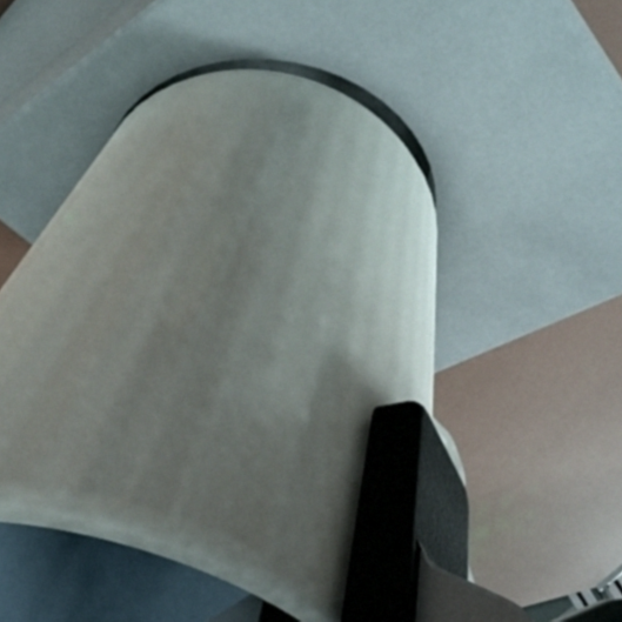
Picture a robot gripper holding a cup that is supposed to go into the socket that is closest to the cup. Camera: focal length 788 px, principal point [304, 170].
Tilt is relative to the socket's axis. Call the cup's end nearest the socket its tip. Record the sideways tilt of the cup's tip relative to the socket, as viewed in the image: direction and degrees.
Right, 6°
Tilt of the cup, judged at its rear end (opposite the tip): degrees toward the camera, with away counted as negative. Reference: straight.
2°
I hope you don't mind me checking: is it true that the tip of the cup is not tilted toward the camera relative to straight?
Yes
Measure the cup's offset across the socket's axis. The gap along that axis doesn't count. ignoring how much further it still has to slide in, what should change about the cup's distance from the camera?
make it farther
